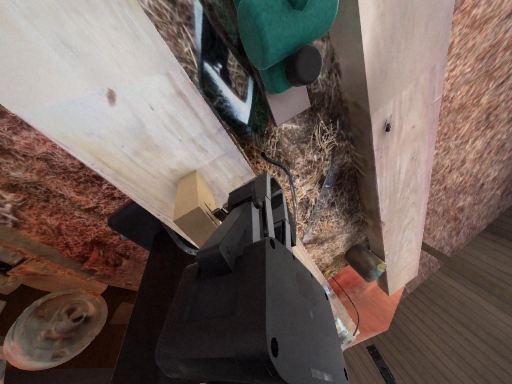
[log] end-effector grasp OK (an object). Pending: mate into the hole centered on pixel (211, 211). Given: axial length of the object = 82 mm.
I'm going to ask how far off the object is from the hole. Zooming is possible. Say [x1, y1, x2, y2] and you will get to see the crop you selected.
[180, 150, 290, 260]
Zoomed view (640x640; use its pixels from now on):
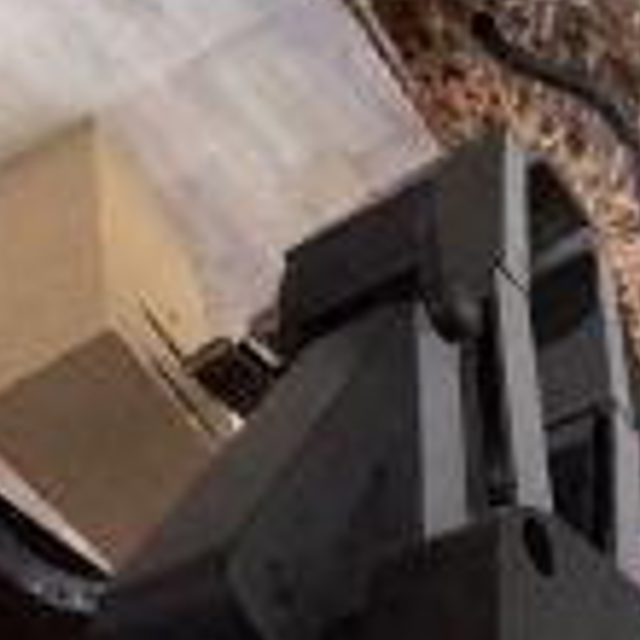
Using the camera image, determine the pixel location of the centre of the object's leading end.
(227, 401)
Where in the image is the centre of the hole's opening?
(183, 360)
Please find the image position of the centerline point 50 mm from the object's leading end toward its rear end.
(430, 281)
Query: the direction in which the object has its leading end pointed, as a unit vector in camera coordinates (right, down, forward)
[-0.82, 0.49, 0.29]
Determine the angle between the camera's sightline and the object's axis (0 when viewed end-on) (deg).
57.9°
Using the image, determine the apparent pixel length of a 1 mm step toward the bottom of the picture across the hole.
5.0
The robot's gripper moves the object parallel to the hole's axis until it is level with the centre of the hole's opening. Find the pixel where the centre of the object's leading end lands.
(211, 410)
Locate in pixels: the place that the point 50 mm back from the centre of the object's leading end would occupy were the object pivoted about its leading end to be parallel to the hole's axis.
(441, 276)
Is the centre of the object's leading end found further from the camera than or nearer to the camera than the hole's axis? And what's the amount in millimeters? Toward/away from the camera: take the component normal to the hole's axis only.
Unclear from this view: somewhere between 4.0 mm nearer and 19.0 mm further. A closer look or another angle would help.
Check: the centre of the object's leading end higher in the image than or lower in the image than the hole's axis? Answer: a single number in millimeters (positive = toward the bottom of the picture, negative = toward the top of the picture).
11.6
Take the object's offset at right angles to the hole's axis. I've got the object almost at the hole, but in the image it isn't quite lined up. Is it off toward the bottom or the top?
bottom
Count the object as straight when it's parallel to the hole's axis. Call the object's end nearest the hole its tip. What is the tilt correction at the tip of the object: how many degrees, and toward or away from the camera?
21.4° toward the camera
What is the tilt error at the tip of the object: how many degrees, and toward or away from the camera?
21.4° away from the camera
